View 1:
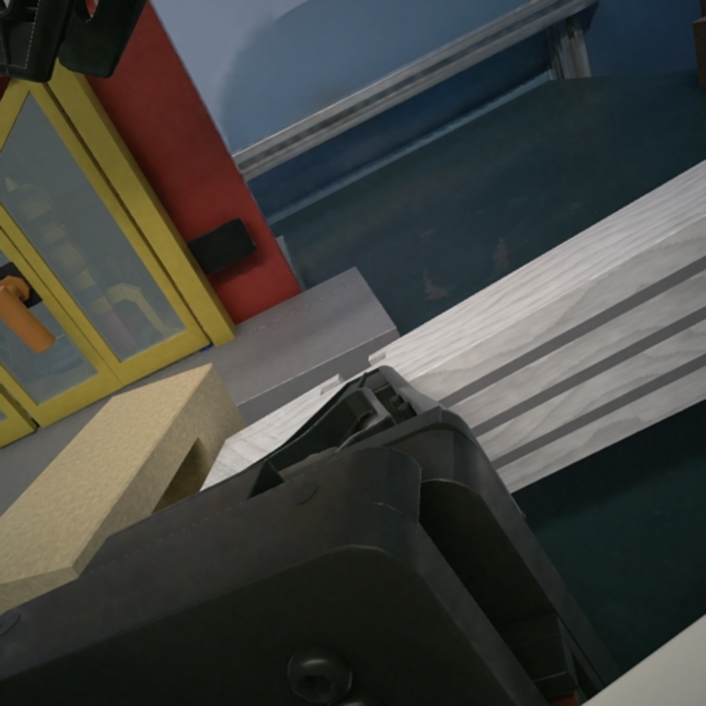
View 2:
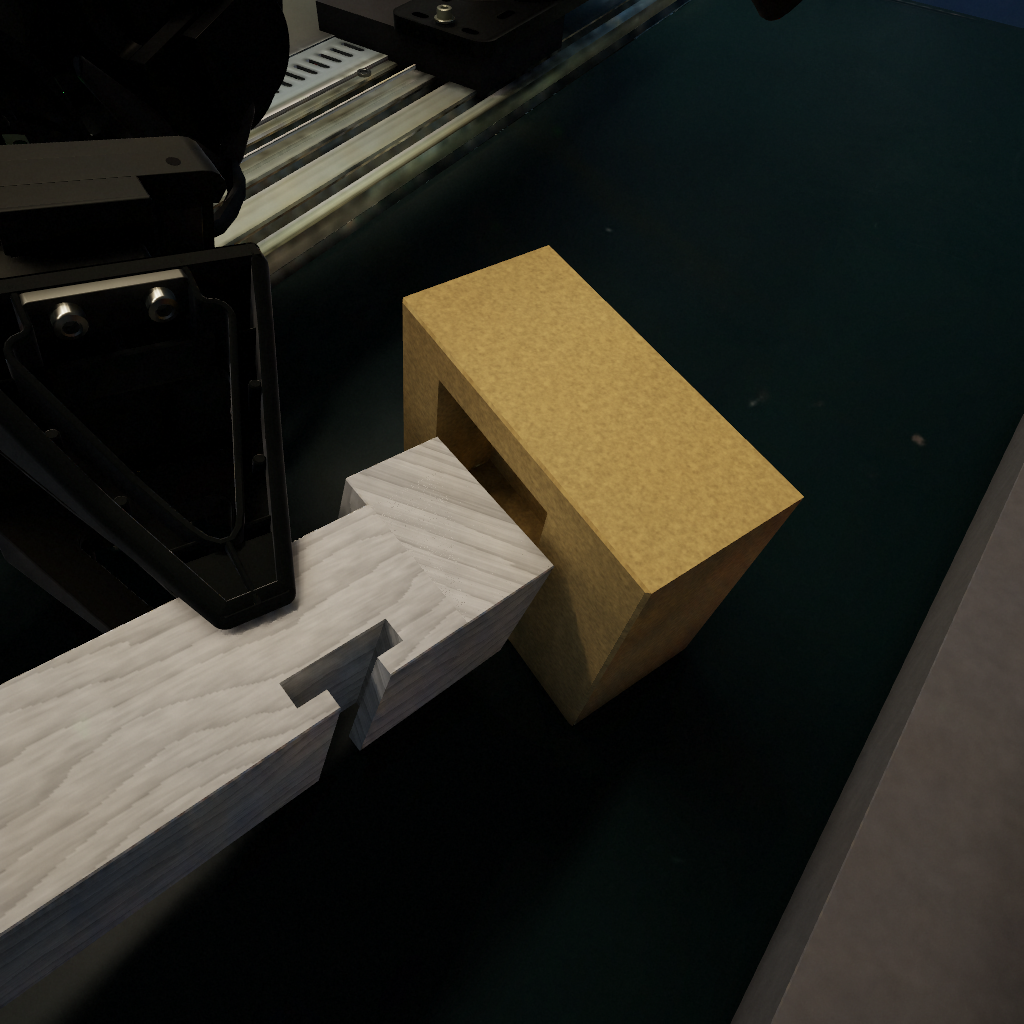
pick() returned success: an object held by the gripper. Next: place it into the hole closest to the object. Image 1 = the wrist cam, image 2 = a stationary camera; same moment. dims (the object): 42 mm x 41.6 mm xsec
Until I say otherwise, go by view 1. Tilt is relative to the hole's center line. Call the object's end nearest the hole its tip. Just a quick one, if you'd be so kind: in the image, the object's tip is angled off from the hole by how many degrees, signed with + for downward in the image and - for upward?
+12°
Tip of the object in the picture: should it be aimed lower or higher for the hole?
higher
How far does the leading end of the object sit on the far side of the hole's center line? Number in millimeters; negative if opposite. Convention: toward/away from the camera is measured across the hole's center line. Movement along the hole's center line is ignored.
9.9
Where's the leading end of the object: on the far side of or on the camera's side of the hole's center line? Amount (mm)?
Far side, 9.9 mm
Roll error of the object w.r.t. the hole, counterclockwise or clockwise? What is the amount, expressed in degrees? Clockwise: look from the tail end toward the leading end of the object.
Clockwise, 4 deg
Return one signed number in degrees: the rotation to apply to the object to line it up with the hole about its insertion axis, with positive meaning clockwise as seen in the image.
-4
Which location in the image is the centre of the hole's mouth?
[208, 540]
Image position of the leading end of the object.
[250, 525]
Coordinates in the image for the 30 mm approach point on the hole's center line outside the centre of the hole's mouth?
[300, 517]
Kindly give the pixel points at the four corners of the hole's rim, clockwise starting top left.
[198, 436], [262, 538], [220, 658], [133, 542]
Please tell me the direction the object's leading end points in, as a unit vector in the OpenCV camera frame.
[-0.84, 0.49, 0.23]
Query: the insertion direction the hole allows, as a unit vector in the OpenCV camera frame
[-0.91, 0.30, 0.28]
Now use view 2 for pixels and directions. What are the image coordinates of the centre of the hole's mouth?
[482, 497]
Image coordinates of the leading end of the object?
[470, 548]
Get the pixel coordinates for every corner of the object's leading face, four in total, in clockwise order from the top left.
[437, 435], [555, 565], [500, 649], [404, 535]
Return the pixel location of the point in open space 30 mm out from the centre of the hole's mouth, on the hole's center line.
[375, 551]
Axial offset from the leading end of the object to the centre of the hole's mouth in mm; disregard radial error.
8.5 mm
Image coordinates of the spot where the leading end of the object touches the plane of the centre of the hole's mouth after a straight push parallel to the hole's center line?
[499, 533]
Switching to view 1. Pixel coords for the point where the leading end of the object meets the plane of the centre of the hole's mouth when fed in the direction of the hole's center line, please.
[226, 531]
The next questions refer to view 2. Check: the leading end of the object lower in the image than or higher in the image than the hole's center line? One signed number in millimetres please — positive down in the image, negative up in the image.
9.9
